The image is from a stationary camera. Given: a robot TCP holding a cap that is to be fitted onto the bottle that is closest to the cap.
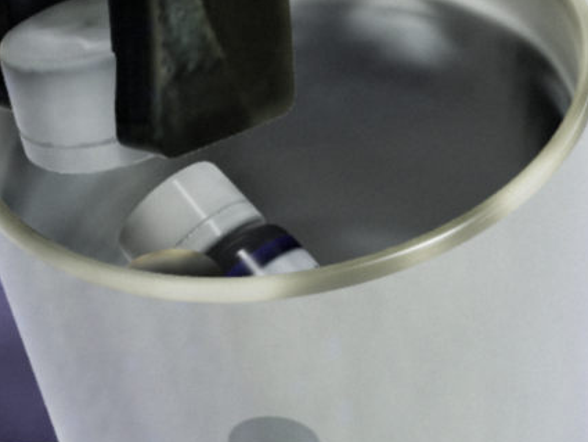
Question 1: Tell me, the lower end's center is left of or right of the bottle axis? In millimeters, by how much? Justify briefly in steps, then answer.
Lower end at [114, 128], bottle at [164, 293]
Gap along the axis ≈ 26.4 mm
Pushed straight on, it lands at [157, 287]
Its miss has a component of 5.1 px left
Scale that way ≈ 7.86 px/mm
Offset = 5.1 / 7.86 = 0.6 mm
Answer: 0.6 mm left
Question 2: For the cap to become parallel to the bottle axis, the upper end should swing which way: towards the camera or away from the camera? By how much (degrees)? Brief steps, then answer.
If it were straight, the cap would be seen about 53° from end-on
It's seen about 65° from end-on
Its upper end leans 65 - 53 = 12° away from the camera, so its lower end points towards the camera
Answer: 12° towards
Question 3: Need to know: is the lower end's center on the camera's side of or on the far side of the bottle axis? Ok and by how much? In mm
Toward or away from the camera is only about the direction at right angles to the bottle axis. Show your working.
Lower end at [114, 128], bottle at [164, 293]
Gap along the axis ≈ 26.4 mm
Pushed straight on, it lands at [157, 287]
Its miss has a component of 7.9 px away from the camera
Scale that way ≈ 5.54 px/mm
Offset = 7.9 / 5.54 = 1.4 mm
Answer: 1.4 mm to the far side
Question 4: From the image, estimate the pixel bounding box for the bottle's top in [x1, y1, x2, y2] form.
[102, 248, 225, 341]
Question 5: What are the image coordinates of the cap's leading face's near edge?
[125, 168]
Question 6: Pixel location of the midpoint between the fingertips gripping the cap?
[138, 108]
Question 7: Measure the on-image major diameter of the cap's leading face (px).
183
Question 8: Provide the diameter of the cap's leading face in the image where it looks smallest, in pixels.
78
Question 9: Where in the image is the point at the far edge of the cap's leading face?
[105, 92]
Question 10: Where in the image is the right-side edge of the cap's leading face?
[202, 104]
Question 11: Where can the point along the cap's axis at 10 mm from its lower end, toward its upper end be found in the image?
[93, 51]
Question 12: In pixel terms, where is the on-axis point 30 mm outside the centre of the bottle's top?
[115, 110]
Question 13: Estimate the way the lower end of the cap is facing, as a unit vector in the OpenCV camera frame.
[0.21, 0.90, 0.38]
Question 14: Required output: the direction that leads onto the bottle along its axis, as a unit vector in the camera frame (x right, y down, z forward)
[0.16, 0.81, 0.57]
